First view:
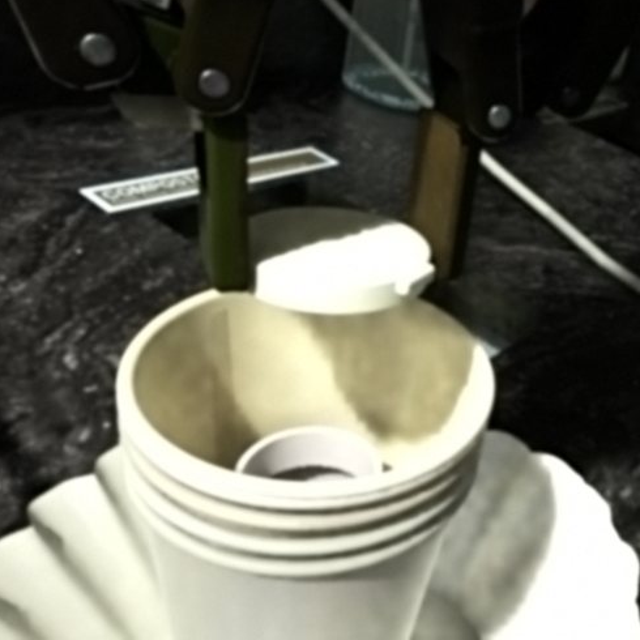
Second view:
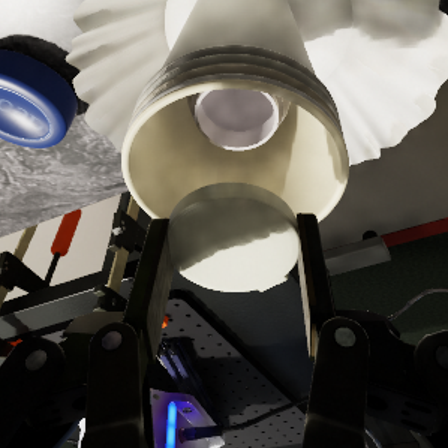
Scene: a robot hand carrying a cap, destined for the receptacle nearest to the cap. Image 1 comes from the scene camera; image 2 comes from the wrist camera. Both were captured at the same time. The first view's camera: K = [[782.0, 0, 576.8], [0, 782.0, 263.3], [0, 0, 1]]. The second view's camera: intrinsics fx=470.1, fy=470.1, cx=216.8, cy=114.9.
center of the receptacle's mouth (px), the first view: (320, 364)
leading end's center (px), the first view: (331, 270)
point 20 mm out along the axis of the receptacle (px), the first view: (327, 295)
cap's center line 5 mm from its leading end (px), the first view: (333, 250)
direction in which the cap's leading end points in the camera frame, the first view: [-0.19, 0.91, 0.37]
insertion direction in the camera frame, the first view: [-0.23, 0.86, 0.45]
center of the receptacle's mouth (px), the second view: (233, 175)
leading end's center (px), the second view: (232, 231)
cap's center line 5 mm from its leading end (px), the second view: (232, 243)
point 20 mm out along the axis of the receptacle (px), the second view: (231, 217)
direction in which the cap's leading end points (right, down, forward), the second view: [0.05, -0.53, 0.85]
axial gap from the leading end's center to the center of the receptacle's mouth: 26.3 mm
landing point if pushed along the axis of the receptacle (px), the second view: (234, 175)
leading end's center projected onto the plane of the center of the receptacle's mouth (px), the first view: (321, 363)

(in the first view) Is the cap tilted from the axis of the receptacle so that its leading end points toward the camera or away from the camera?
toward

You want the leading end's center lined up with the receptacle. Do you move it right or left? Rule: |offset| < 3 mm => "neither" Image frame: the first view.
neither

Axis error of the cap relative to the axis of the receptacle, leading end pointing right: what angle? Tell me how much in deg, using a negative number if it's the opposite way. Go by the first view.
1

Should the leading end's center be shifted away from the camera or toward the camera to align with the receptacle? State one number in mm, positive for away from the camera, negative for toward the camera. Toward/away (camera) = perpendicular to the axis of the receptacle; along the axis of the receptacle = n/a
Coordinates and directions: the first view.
-0.4

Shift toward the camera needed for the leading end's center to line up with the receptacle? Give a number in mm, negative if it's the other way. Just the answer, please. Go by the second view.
-0.3

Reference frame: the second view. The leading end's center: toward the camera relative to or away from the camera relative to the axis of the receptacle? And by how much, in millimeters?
toward, 0.3 mm
